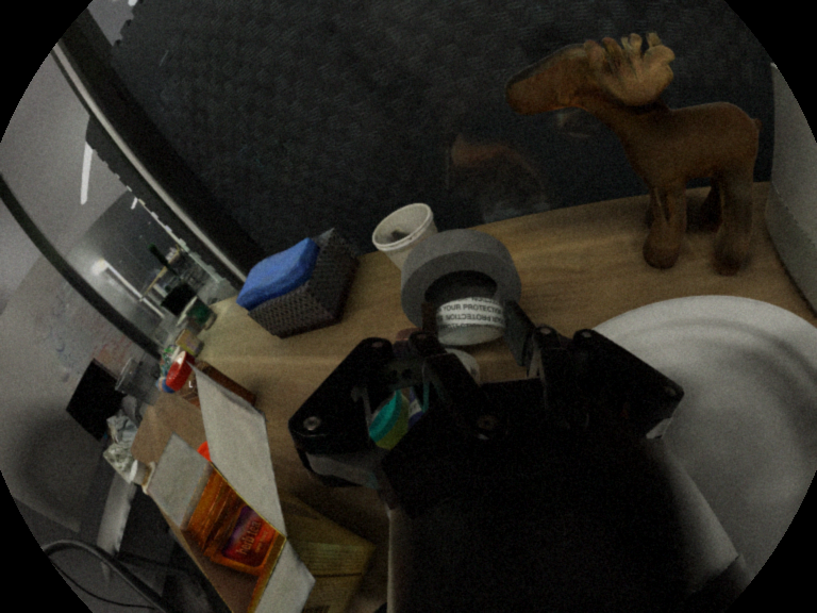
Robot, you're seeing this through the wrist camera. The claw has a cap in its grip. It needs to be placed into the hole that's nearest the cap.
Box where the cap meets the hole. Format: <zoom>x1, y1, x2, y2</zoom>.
<zoom>380, 210, 530, 360</zoom>
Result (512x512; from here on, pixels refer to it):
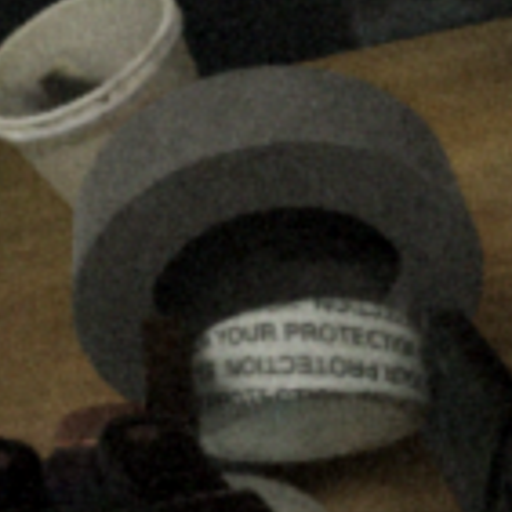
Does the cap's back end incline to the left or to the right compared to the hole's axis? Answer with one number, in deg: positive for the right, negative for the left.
-3
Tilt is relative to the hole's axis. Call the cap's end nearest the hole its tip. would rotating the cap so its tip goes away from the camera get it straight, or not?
yes
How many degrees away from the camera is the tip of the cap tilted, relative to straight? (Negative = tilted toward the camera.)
-21°
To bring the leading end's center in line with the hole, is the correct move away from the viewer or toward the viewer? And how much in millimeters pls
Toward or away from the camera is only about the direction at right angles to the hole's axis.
0.1 mm away
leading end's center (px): (301, 343)
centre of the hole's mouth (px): (281, 308)
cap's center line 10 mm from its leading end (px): (307, 400)
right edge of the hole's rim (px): (410, 286)
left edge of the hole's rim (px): (152, 331)
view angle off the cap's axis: 69 deg
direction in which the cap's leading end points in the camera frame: [-0.04, -0.92, 0.39]
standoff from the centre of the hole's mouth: 8.8 mm
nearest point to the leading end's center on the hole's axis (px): (287, 346)
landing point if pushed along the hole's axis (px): (294, 306)
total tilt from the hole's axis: 21 deg
